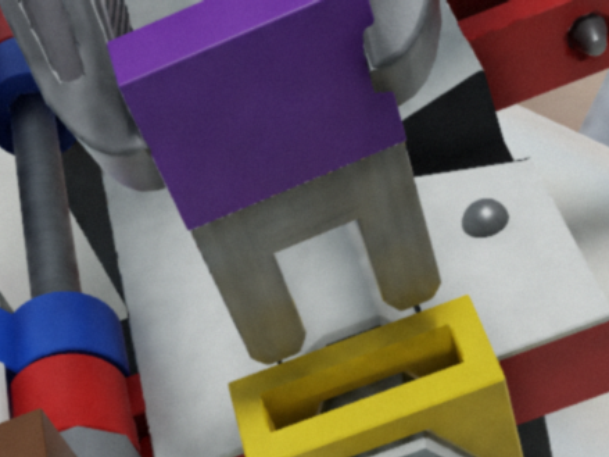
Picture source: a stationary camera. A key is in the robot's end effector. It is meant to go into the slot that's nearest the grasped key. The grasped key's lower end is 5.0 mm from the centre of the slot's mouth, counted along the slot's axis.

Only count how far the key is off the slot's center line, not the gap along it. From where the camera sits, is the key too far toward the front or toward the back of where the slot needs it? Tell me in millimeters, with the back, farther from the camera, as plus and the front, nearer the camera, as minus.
+3.7 mm
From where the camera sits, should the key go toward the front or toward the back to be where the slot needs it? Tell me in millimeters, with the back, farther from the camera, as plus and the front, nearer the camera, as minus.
-3.7 mm
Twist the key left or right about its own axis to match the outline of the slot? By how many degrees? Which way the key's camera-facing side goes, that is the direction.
Left, 2.5°
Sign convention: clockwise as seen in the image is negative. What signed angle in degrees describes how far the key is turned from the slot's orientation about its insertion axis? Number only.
2.5
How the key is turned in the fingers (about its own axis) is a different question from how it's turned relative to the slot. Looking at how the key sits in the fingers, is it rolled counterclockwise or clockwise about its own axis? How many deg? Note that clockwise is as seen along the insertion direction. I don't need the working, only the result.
Counterclockwise, 6.7°
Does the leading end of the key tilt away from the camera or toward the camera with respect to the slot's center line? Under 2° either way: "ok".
ok
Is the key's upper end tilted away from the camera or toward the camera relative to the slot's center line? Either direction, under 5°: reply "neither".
neither
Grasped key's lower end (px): [348, 327]
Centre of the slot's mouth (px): [359, 378]
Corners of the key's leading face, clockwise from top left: [258, 355], [432, 284], [440, 299], [263, 370]
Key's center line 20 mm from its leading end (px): [300, 199]
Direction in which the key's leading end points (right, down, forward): [0.28, 0.55, 0.79]
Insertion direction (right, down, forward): [0.27, 0.53, 0.80]
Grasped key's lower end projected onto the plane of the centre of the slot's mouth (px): [358, 354]
